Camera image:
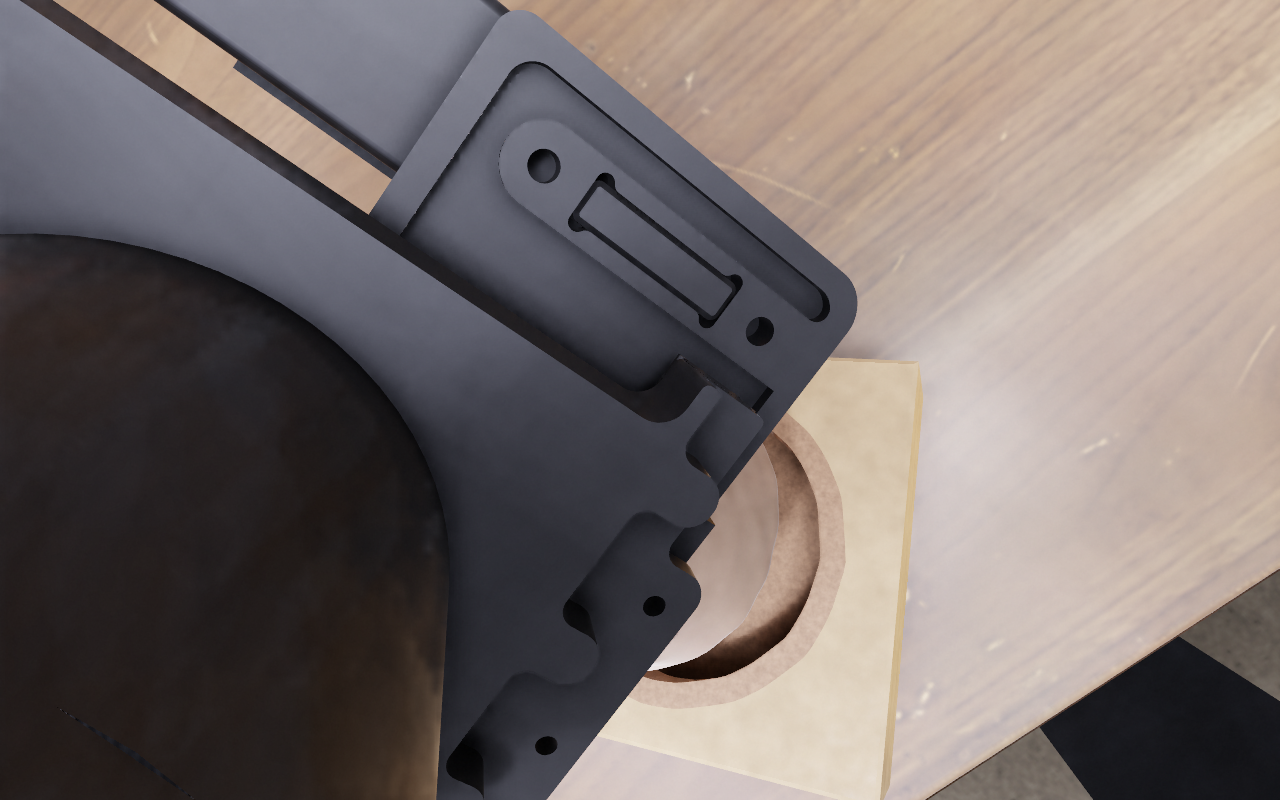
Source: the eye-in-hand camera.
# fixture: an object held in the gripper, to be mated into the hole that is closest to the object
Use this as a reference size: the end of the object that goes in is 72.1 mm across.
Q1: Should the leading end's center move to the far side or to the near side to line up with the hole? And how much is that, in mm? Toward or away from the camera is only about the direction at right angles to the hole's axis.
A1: Near side, 4 mm
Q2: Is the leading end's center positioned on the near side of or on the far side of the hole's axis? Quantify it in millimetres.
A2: Far side, 4 mm
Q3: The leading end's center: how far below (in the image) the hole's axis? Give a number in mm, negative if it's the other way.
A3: 0
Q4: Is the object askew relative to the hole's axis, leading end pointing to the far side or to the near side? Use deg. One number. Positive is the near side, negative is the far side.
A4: 12.1
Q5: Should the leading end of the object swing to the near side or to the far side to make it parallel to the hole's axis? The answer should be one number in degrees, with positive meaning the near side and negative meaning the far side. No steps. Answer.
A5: -12.1
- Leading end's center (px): (650, 521)
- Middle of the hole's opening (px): (679, 534)
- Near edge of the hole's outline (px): (814, 586)
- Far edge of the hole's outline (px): (563, 489)
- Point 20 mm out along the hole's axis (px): (652, 524)
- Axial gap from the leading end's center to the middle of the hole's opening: 12 mm
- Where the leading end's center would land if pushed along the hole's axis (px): (666, 527)
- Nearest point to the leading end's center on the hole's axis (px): (663, 528)
